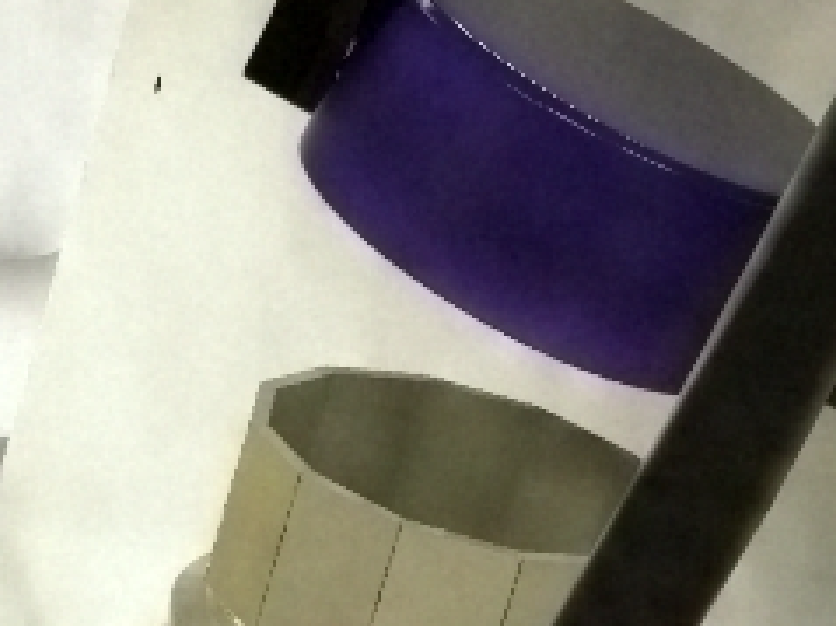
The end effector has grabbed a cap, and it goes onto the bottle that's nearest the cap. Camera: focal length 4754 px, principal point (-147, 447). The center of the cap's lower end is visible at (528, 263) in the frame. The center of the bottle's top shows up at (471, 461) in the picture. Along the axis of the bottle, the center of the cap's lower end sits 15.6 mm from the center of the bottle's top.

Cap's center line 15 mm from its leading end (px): (619, 99)
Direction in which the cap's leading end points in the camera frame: [-0.42, 0.83, 0.37]
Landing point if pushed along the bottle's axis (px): (473, 442)
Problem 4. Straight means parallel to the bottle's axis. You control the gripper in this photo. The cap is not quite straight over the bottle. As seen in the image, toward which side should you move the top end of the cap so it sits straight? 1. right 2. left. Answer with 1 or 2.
2
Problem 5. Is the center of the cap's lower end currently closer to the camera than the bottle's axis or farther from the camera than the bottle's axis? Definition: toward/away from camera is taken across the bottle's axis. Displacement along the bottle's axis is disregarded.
Farther
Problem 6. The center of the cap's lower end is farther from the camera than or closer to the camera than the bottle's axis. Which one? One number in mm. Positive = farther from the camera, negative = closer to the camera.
4.5
